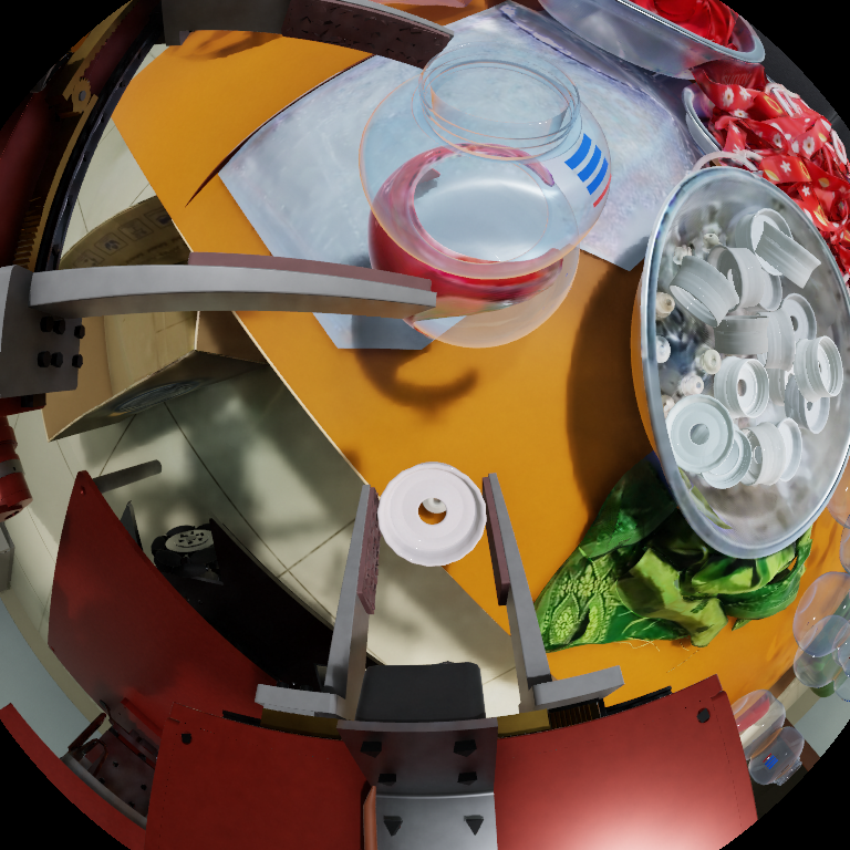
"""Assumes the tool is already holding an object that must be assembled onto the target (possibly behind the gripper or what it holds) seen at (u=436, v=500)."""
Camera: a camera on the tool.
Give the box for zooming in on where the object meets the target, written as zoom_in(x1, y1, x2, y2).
zoom_in(360, 410, 510, 560)
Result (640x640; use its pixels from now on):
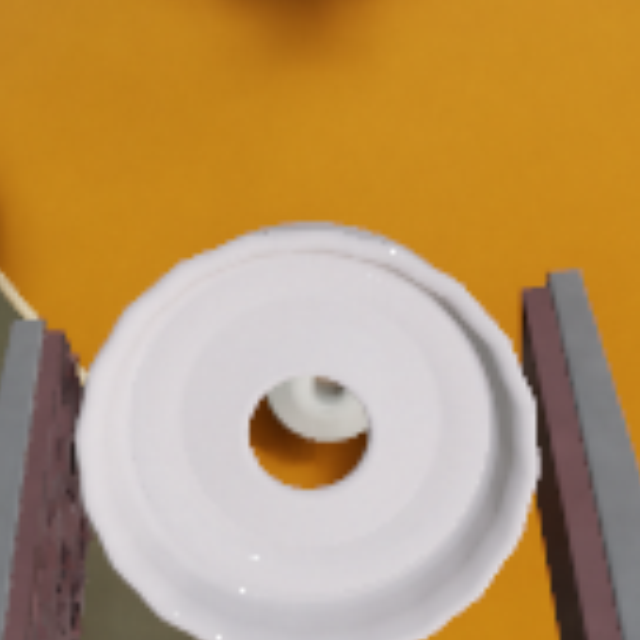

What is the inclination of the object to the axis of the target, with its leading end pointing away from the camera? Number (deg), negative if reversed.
3

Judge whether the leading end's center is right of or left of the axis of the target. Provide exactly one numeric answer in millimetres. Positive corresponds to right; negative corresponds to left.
-2

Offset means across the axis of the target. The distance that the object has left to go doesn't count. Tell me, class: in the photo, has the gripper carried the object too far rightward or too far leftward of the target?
It has carried it too far leftward.

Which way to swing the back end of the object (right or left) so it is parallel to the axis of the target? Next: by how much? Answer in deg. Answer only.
0 degrees

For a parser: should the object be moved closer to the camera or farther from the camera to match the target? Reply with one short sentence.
It should be moved farther from the camera.

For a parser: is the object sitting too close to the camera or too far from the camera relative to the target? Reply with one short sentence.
It is too close to the camera.

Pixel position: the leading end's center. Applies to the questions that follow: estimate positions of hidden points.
[311, 398]

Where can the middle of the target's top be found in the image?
[327, 384]

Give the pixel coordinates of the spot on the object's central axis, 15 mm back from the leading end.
[308, 436]

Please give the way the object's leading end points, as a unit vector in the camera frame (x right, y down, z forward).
[0.05, -0.05, 1.00]

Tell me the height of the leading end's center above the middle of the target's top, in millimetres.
27

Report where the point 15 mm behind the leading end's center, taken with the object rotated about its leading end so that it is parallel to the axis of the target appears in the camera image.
[307, 444]

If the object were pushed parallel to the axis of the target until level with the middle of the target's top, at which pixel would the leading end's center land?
[318, 333]

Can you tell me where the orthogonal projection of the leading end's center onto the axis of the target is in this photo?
[322, 456]
